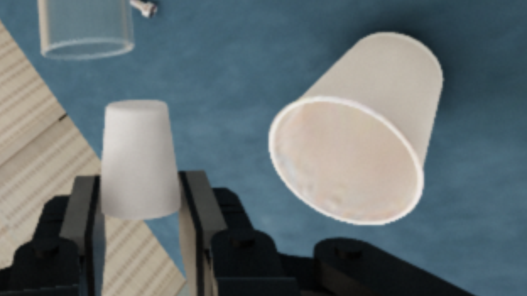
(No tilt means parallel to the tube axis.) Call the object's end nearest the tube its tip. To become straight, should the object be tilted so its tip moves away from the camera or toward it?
It should be tilted so its tip moves away from the camera.
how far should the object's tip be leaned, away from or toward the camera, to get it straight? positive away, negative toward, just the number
+13°
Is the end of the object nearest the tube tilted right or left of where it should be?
right
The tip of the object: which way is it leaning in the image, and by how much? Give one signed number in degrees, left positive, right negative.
-3°
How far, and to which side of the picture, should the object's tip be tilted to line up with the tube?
3° to the left
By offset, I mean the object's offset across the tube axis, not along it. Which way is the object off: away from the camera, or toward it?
away
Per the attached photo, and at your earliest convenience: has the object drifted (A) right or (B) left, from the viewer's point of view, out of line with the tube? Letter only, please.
A
